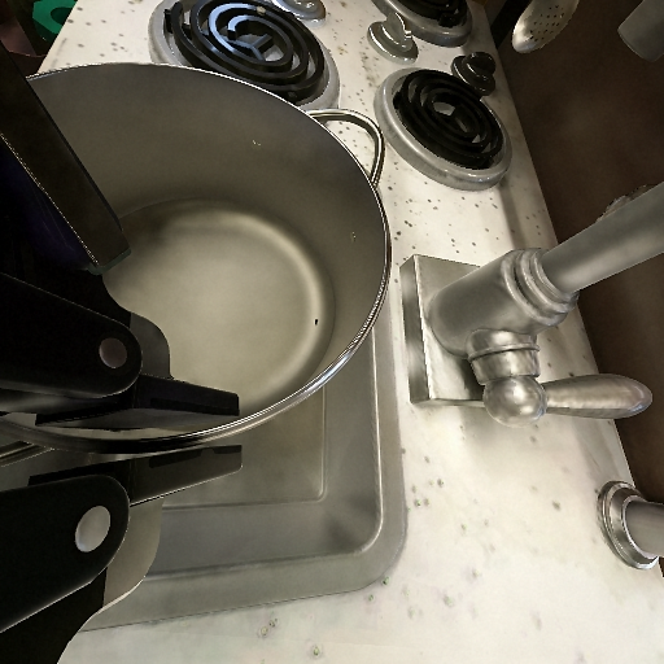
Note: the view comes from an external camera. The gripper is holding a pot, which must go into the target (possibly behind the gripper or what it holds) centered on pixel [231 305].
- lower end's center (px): (212, 304)
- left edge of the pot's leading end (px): (82, 319)
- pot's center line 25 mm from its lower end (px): (202, 275)
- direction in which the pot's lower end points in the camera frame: [-0.21, 0.37, 0.91]
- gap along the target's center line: 10 mm
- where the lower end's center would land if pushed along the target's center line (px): (214, 312)
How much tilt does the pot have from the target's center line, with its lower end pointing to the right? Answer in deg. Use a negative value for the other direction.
4
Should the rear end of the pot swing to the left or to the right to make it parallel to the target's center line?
right
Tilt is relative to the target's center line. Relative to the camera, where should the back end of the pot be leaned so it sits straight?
Toward the camera
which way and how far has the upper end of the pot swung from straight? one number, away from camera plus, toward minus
+3°
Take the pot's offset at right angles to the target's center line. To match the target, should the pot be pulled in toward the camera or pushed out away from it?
Pushed out
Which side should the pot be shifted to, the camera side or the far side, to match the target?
The far side, 3 mm.
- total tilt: 5°
